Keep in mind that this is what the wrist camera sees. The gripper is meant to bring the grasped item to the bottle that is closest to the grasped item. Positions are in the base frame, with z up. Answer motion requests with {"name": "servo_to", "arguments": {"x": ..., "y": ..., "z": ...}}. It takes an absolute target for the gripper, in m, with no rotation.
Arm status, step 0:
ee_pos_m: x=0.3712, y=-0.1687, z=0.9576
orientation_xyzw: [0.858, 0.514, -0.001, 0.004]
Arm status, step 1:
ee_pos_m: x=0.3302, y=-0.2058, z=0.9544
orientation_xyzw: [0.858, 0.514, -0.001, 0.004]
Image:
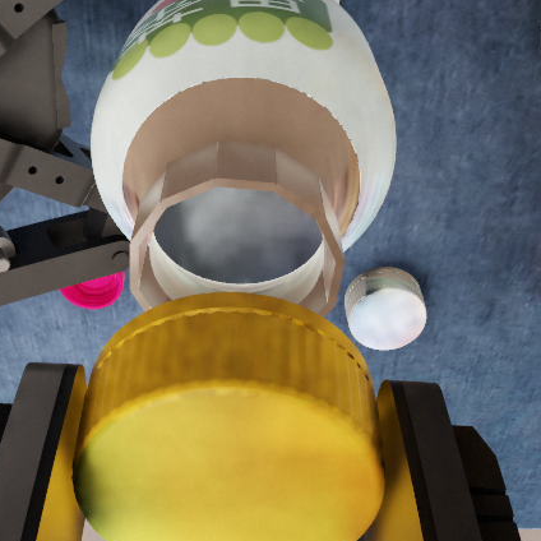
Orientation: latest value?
[0.858, 0.514, -0.001, 0.004]
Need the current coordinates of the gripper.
x=0.3302, y=-0.2058, z=0.9544
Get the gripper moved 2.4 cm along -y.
{"name": "servo_to", "arguments": {"x": 0.3302, "y": -0.2298, "z": 0.9544}}
